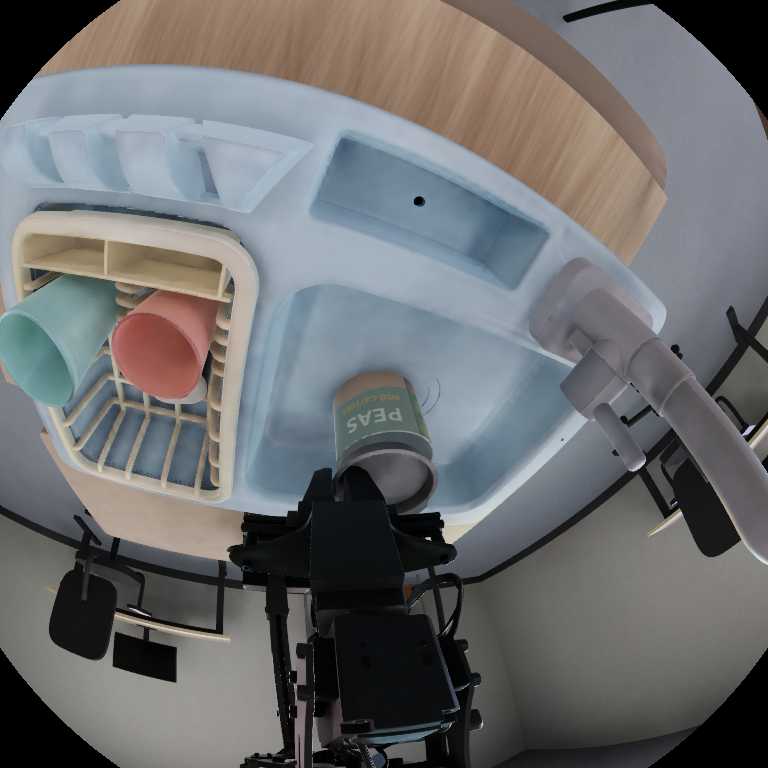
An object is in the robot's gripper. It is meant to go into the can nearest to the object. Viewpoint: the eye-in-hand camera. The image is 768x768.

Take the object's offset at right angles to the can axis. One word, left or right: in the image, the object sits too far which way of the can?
left
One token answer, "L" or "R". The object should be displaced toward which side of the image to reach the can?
R
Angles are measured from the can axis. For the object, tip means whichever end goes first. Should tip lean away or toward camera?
toward
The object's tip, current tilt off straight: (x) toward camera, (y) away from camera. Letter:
y
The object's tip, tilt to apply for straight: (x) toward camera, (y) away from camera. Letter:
x
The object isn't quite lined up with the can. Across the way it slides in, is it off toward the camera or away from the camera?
away
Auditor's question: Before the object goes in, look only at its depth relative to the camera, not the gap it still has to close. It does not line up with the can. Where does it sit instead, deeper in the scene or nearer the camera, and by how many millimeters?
Deeper in the scene, 5.4 mm
